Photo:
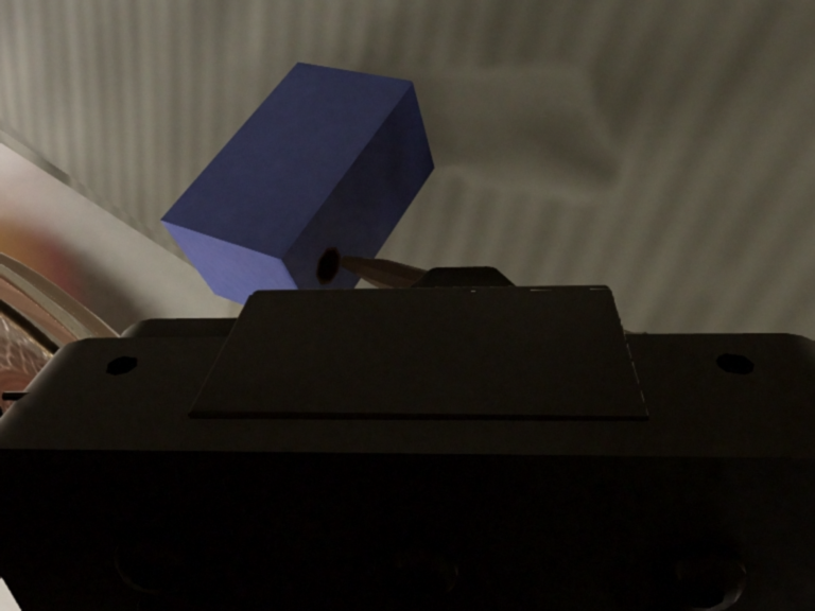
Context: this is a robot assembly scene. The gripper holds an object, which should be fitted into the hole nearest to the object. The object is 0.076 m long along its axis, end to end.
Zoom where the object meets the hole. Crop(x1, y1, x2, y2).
crop(280, 180, 430, 330)
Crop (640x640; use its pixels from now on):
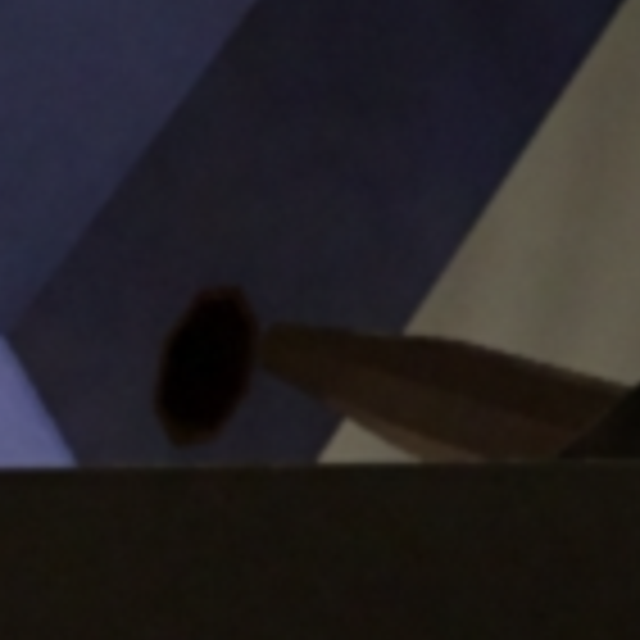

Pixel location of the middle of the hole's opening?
x=207, y=366

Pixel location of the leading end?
x=271, y=345

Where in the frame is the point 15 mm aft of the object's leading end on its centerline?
x=477, y=411

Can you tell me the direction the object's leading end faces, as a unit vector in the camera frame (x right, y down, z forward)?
[-0.80, -0.27, 0.54]

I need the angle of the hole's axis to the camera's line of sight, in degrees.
57°

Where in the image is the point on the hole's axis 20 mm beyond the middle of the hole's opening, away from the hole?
x=495, y=459

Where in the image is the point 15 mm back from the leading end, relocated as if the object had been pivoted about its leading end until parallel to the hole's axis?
x=492, y=414

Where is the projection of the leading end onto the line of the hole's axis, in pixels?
x=277, y=389

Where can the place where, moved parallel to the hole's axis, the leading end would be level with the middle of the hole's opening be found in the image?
x=200, y=323

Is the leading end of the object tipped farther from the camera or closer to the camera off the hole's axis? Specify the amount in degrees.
Farther, 6°

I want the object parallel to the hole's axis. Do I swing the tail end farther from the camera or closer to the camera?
Farther

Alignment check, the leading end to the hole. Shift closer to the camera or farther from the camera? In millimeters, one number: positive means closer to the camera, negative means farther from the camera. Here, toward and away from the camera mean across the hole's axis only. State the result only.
-2
